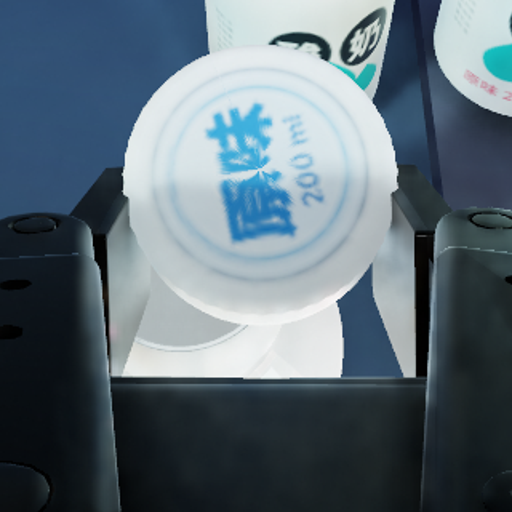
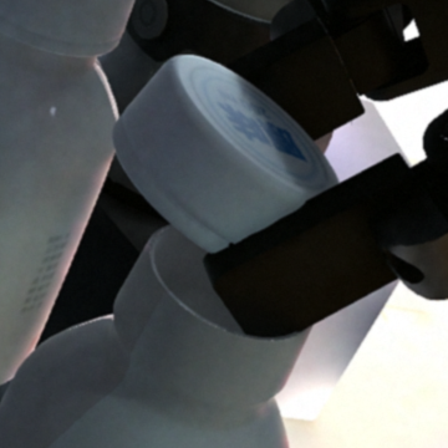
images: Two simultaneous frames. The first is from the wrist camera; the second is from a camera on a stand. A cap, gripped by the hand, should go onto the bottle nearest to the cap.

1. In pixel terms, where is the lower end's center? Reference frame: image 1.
(260, 194)
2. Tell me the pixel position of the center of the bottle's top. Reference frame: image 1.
(183, 253)
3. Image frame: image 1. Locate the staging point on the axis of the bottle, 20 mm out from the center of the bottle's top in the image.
(174, 197)
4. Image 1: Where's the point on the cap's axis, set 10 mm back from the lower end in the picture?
(259, 180)
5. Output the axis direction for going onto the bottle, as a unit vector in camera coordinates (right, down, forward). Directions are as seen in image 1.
[0.01, 0.61, 0.80]
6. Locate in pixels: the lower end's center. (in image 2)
(201, 194)
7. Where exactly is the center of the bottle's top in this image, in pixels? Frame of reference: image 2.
(233, 279)
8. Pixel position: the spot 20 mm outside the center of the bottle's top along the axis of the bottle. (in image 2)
(279, 191)
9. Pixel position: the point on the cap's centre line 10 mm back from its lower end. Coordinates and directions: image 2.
(236, 154)
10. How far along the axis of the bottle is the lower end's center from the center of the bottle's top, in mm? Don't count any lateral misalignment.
8 mm
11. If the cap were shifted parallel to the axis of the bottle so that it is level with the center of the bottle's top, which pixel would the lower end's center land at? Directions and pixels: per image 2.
(183, 231)
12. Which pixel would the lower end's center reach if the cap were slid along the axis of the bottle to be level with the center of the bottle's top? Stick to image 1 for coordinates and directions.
(259, 217)
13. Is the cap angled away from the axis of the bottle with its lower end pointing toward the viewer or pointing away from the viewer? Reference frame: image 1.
away
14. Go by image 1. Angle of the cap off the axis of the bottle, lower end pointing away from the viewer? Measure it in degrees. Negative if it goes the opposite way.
15
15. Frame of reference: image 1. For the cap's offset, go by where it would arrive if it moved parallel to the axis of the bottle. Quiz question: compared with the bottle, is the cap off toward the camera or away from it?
Away from it
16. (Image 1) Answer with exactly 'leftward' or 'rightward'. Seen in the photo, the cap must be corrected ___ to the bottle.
leftward
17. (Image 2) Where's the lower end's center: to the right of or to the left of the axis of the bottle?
left
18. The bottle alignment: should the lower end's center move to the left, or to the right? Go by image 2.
right
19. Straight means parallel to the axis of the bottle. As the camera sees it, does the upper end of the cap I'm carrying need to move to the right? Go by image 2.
No
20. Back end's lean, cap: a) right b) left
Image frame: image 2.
a
